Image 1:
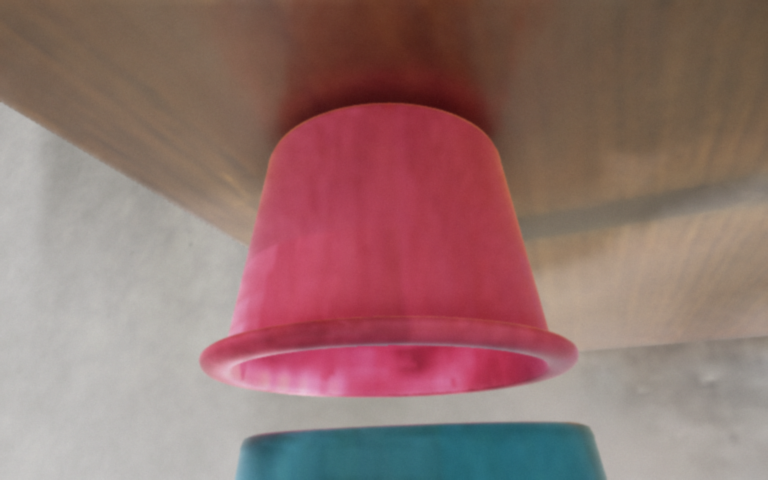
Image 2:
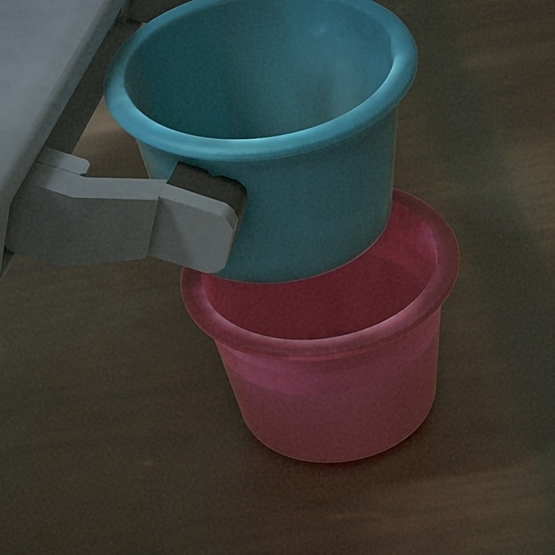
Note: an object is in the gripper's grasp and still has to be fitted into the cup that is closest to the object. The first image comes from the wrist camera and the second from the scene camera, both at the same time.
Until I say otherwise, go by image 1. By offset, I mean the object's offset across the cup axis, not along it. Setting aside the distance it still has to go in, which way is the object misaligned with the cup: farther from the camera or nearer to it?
Nearer
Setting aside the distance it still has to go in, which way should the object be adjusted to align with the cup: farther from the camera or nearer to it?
Farther
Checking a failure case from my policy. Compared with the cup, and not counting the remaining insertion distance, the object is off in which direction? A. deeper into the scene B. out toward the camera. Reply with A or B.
B
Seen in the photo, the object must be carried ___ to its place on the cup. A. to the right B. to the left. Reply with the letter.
B
